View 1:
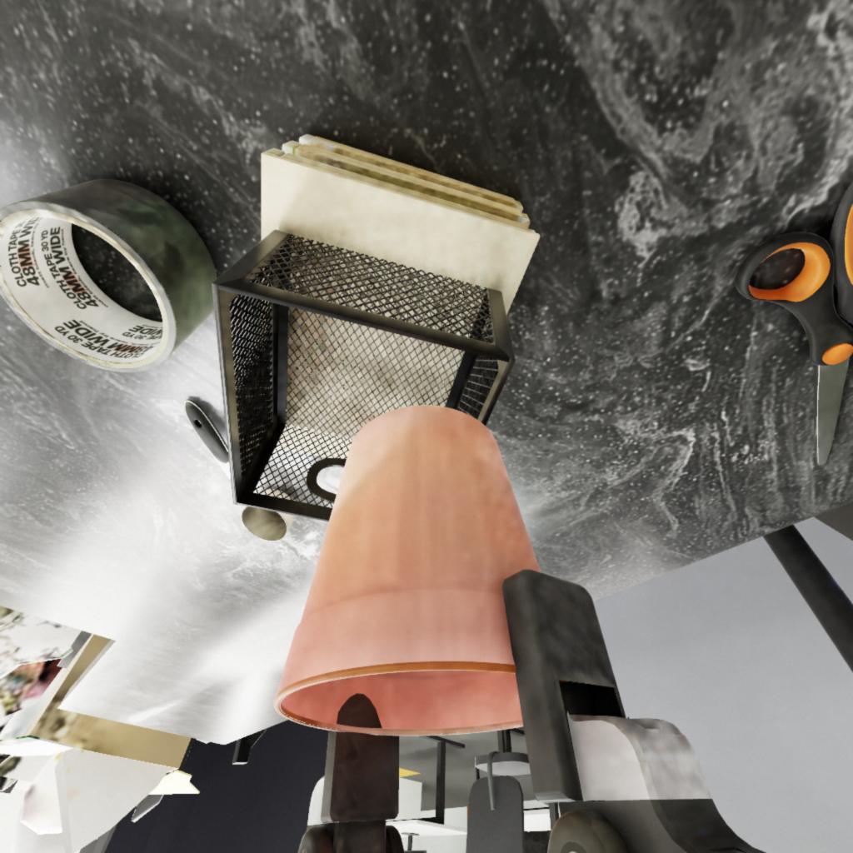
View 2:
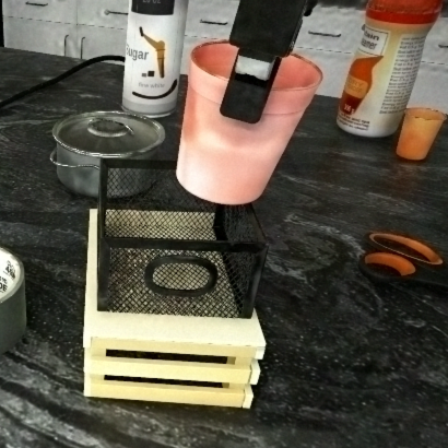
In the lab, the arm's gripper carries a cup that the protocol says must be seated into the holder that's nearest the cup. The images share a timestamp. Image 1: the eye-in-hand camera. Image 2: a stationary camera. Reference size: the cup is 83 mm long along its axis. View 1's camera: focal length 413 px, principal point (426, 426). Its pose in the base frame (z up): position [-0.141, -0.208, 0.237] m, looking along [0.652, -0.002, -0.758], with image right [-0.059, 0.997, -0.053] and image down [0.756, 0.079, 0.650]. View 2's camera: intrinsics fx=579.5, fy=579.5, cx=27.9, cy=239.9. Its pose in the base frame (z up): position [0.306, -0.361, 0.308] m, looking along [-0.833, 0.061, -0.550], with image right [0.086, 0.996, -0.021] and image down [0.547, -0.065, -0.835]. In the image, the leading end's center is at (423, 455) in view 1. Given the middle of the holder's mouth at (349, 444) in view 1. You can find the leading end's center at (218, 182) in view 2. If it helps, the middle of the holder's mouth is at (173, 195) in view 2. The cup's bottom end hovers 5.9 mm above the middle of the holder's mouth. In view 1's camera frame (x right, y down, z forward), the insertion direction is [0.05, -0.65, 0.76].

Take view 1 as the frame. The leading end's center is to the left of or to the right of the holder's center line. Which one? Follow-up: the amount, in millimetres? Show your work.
Leading end at (423, 455), holder at (349, 444)
Gap along the axis ≈ 5.9 mm
Pushed straight in, it lands at (424, 445)
Its miss has a component of 74.5 px to the right
Scale that way ≈ 2.51 px/mm
Offset = 74.5 / 2.51 = 29.7 mm
=> 29.7 mm right

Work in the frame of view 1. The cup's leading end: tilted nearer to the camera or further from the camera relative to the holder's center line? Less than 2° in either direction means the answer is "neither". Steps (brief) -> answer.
Leading end at (423, 455)
50 mm back along its center line: (426, 582)
If it were straight, that would be at (414, 574)
The difference has a component of 6.4 px further from the camera
At about 1.78 px/mm, that's 6.4 / 1.78 = 3.6 mm
Its tail end leans asin(3.6 / 50) = 4° that way, so its leading end points nearer to the camera
=> nearer

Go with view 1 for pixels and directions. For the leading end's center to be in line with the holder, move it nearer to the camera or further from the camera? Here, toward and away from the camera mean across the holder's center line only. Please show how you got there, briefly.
View 1: leading end at (423, 455), holder at (349, 444)
View 2: leading end at (218, 182), holder at (173, 195)
Let g be the gap along the axis, d the offset away from view 1's camera, and s the offset to the right in view 1
s ≈ 29.7 mm
In view 1 it looks -3.3 mm out along the axis: 0.71 g + 0.7 d - 0.09 s = -3.3
In view 2 it looks 11.5 mm out along the axis: 0.88 g - 0.46 d + 0.1 s = 11.5
Solving: g = 6.0 mm, d = -7.0 mm
=> further

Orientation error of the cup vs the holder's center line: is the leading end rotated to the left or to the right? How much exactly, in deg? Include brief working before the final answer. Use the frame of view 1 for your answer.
Leading end at (423, 455)
50 mm back along its center line: (426, 582)
If it were straight, that would be at (414, 574)
The difference has a component of 14.8 px to the right
At about 3.32 px/mm, that's 14.8 / 3.32 = 4.5 mm
Its tail end leans asin(4.5 / 50) = 5° that way, so its leading end points to the left
=> 5° left
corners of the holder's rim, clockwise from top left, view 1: (217, 287), (509, 361), (429, 539), (236, 502)
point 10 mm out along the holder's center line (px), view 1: (344, 462)
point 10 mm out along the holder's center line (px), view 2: (175, 182)
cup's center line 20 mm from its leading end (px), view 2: (226, 156)
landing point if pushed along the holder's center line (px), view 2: (216, 190)
